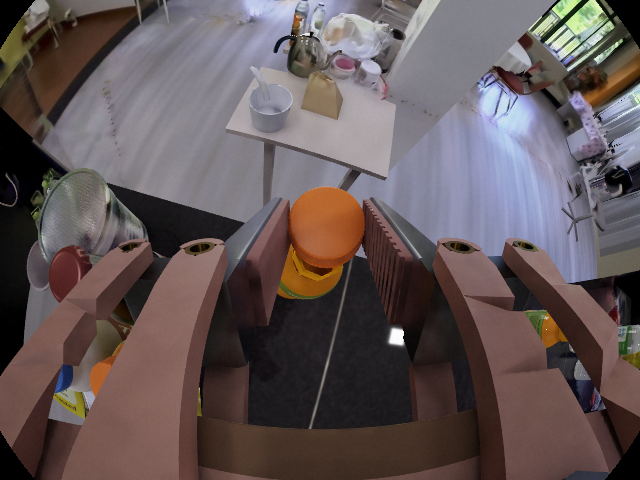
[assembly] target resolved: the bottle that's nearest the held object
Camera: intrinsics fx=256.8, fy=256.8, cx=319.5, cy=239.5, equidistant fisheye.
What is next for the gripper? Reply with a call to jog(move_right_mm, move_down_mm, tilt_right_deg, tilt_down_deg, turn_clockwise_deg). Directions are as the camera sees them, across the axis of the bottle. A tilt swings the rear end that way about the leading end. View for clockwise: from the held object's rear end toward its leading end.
jog(1.6, 6.1, 13, 0, 0)
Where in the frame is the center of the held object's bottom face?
x=326, y=232
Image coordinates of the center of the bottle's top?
x=321, y=252
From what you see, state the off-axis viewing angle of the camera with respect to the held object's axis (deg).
14.2 degrees
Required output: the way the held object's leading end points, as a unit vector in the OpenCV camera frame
[0.02, 0.22, 0.98]
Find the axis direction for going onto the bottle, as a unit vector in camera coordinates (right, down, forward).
[-0.21, 0.22, 0.95]
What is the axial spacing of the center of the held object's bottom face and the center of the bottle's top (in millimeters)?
18 mm
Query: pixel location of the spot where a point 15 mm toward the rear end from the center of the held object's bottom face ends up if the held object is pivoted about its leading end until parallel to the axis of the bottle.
x=335, y=222
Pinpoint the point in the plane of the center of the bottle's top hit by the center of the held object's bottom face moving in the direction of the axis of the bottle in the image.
x=318, y=240
